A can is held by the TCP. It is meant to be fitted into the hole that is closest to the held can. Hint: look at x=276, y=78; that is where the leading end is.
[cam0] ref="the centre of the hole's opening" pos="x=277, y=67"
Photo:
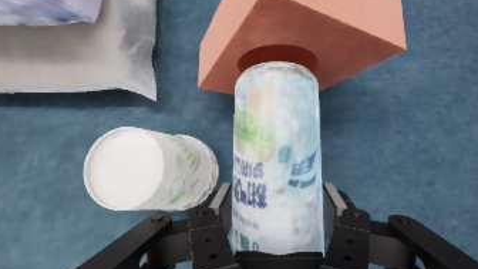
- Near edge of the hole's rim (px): x=277, y=44
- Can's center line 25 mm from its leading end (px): x=276, y=114
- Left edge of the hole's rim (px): x=237, y=68
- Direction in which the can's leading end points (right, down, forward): [0.00, -0.99, 0.17]
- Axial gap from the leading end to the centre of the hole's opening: 12.6 mm
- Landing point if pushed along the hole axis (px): x=276, y=61
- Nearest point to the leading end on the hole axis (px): x=277, y=83
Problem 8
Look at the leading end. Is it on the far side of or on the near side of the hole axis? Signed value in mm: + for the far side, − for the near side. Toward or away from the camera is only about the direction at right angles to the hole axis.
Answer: -8.7
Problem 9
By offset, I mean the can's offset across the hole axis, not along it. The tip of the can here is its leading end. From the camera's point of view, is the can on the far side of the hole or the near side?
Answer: The near side
